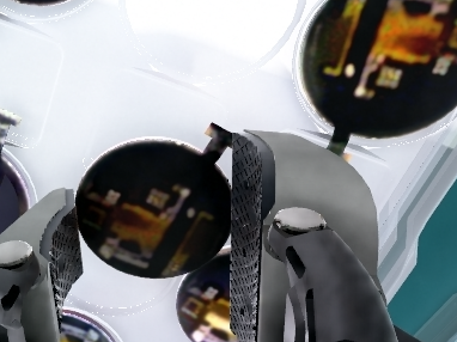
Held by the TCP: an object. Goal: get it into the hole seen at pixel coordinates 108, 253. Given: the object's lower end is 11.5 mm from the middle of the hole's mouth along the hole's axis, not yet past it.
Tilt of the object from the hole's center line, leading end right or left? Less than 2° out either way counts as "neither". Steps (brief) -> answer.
Leading end at (153, 209)
10 mm back along its center line: (153, 227)
If it were straight, that would be at (151, 225)
The difference has a component of 3.0 px right
At about 3.72 px/mm, that's 3.0 / 3.72 = 0.8 mm
Its tail end leans asin(0.8 / 10) = 5° that way, so its leading end points left
So: left
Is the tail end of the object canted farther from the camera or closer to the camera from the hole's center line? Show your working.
Leading end at (153, 209)
10 mm back along its center line: (153, 227)
If it were straight, that would be at (151, 225)
The difference has a component of 1.8 px farther from the camera
At about 3.28 px/mm, that's 1.8 / 3.28 = 0.5 mm
Its tail end leans asin(0.5 / 10) = 3° that way, so its leading end points closer to the camera
So: farther
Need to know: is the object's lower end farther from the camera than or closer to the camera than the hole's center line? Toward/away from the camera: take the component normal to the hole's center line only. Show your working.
Leading end at (153, 209), hole at (108, 253)
Gap along the axis ≈ 11.5 mm
Pushed straight in, it lands at (156, 192)
Its miss has a component of 70.7 px closer to the camera
Scale that way ≈ 2.71 px/mm
Offset = 70.7 / 2.71 = 26.1 mm
So: closer
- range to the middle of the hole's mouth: 15.2 cm
